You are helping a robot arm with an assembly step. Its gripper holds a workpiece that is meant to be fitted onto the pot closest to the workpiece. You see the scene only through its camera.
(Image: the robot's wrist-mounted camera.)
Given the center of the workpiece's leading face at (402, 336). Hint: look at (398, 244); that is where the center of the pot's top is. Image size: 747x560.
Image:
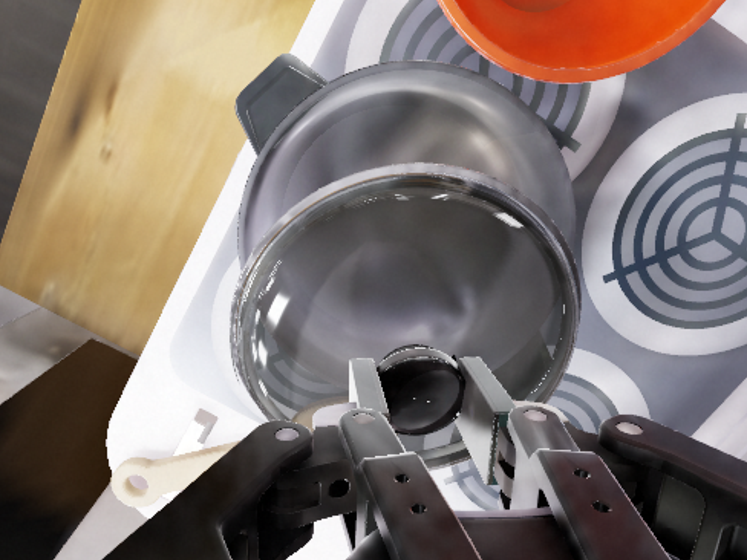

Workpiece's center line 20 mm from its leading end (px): (410, 369)
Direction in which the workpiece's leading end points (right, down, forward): [-0.01, -0.54, 0.84]
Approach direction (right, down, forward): [0.05, -0.34, 0.94]

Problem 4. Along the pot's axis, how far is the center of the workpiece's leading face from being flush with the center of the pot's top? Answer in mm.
Unclear from nearly end-on: roughly 7 to 28 mm. A side view would settle it.
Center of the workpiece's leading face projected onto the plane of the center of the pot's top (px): (398, 323)
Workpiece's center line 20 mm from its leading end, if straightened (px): (408, 357)

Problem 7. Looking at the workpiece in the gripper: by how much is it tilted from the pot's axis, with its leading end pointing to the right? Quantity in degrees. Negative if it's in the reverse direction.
-3

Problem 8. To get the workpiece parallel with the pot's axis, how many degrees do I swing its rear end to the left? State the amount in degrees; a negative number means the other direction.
3

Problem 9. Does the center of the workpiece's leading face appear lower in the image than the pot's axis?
Yes

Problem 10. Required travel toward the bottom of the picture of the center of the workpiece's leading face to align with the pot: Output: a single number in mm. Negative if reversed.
-30

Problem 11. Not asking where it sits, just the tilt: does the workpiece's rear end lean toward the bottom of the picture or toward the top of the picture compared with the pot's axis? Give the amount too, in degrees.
Down, 13 deg
